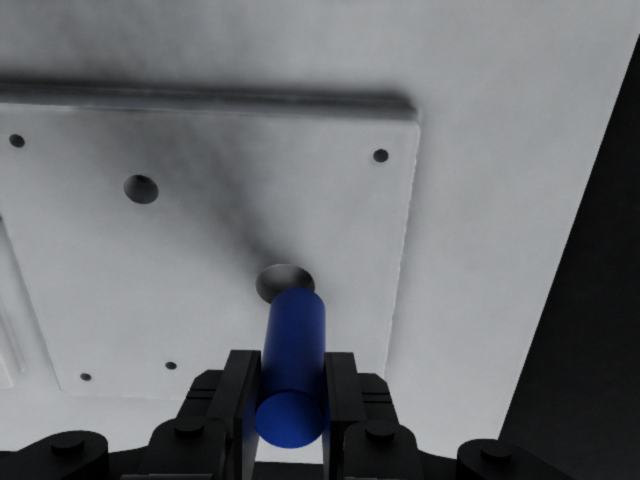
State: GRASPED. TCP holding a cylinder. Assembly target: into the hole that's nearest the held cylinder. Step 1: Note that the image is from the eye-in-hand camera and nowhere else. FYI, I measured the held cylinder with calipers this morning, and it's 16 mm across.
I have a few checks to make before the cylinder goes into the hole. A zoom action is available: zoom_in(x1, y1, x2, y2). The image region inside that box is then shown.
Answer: zoom_in(110, 160, 430, 480)
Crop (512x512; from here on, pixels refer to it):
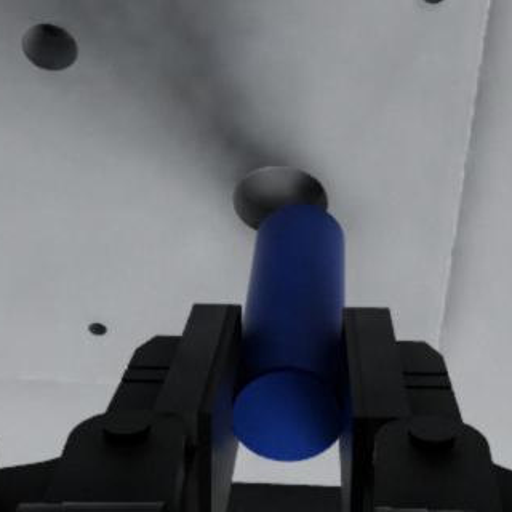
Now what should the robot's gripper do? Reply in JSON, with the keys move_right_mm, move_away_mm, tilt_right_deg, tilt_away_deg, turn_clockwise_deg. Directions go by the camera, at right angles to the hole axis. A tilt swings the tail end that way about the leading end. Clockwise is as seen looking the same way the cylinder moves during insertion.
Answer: {"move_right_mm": -4.3, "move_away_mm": -3.3, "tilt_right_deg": 0, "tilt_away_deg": 16, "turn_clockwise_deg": 0}
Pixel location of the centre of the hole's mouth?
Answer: [280, 202]
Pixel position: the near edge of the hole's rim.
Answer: [282, 166]
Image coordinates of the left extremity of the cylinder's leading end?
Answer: [255, 238]
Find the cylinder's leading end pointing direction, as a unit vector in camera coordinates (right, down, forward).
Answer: [0.01, -0.39, 0.92]
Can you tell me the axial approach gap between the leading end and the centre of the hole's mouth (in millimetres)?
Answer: 6 mm
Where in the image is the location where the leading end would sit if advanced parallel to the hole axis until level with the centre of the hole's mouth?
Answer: [302, 217]
